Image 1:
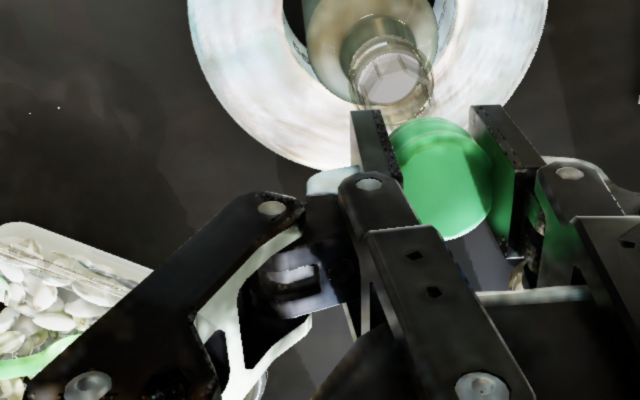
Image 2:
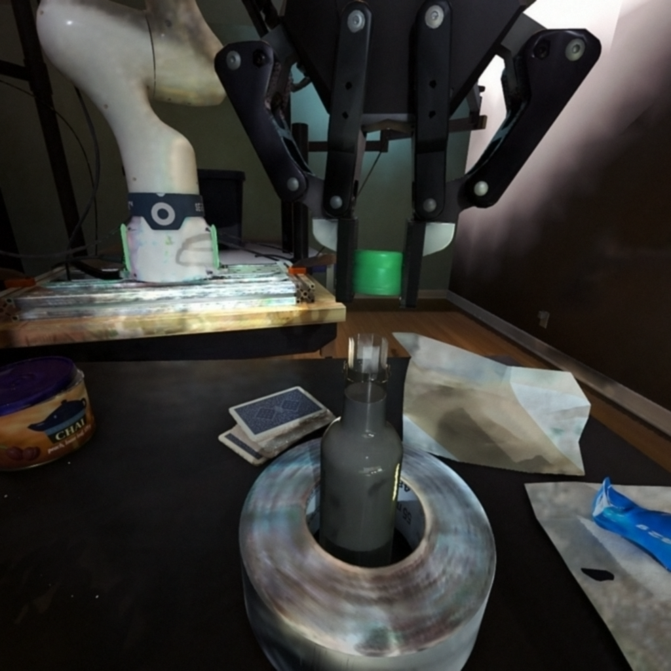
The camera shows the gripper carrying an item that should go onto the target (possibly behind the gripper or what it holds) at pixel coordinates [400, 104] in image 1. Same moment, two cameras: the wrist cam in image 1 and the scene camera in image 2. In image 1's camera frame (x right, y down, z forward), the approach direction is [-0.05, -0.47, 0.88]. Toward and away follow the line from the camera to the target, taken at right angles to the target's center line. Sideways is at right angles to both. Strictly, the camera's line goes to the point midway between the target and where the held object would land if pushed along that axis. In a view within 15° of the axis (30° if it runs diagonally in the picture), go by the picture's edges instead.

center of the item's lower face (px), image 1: (426, 165)
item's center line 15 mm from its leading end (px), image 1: (439, 186)
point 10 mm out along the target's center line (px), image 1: (406, 117)
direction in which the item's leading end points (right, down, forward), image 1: [-0.05, -0.36, 0.93]
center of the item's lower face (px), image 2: (376, 291)
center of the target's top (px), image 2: (368, 339)
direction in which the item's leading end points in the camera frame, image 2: [-0.05, 0.97, 0.25]
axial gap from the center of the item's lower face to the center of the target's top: 27.2 mm
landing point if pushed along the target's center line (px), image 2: (372, 344)
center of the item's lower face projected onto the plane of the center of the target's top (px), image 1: (408, 125)

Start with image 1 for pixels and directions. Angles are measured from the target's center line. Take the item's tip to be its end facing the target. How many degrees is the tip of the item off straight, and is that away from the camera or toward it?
6°, away from the camera

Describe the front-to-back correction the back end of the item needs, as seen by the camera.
Leaning away from the camera

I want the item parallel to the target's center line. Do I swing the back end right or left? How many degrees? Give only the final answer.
left, 3°

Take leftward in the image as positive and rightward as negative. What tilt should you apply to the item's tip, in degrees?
-3°

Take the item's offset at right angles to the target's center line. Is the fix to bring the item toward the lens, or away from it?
Toward the lens, 6.6 mm.

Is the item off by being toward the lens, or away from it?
Away from the lens, 6.6 mm.

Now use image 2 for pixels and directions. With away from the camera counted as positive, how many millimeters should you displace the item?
6.3 mm

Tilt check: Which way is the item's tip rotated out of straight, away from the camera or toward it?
The tip is rotated 6° toward the camera.

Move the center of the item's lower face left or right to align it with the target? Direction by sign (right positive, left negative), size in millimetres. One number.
-2.1

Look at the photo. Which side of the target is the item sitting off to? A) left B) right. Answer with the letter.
B
